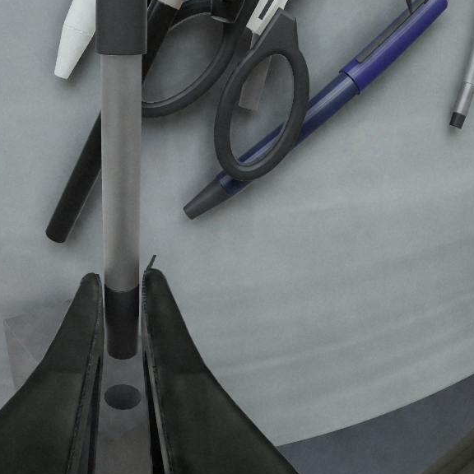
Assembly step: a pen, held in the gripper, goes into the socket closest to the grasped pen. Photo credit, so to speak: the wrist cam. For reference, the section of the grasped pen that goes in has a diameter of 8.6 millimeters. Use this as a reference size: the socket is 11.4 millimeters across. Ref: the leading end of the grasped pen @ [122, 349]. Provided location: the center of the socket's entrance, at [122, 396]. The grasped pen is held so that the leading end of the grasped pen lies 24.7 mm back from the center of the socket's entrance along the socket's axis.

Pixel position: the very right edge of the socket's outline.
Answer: [141, 396]

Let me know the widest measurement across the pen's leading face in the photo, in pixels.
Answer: 32

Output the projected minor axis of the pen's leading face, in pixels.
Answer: 21

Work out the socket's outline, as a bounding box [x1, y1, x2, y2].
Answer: [104, 384, 141, 409]

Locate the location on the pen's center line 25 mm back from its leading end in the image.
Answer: [121, 277]

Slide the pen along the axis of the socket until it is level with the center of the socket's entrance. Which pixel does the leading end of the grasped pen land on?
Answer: [121, 405]

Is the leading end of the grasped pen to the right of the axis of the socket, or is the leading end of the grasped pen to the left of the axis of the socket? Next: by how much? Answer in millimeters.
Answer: 0.2 mm left

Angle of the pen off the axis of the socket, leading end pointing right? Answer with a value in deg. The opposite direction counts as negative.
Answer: 1

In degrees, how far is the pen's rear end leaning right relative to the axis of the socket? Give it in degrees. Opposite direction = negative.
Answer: -1

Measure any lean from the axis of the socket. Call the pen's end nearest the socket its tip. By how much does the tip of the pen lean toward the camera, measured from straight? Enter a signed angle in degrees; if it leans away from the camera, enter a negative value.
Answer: -3°

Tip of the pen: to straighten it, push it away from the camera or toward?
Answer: Toward

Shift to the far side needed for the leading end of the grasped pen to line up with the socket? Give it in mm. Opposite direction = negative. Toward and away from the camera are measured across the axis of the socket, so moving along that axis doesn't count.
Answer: 4.0

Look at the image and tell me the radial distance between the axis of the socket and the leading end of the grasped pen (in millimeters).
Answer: 4.0
